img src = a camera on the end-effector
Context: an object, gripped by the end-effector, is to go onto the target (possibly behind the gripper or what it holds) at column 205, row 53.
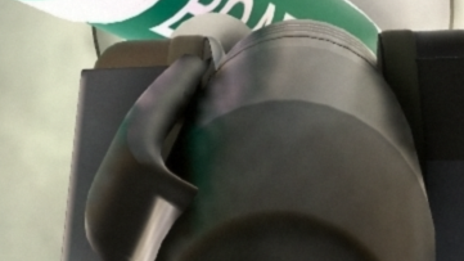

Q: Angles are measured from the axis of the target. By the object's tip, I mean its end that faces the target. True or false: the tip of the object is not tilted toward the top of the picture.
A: True

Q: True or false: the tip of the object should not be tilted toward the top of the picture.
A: False

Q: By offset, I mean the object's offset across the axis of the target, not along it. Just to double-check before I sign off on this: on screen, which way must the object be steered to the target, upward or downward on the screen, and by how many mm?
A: Upward, 1.2 mm

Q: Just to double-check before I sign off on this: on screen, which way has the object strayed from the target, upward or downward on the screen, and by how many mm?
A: Downward, 1.2 mm

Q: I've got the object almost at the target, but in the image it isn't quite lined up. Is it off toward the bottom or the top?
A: bottom

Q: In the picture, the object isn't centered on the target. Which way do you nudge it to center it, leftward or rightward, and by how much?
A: Leftward, 8.5 mm
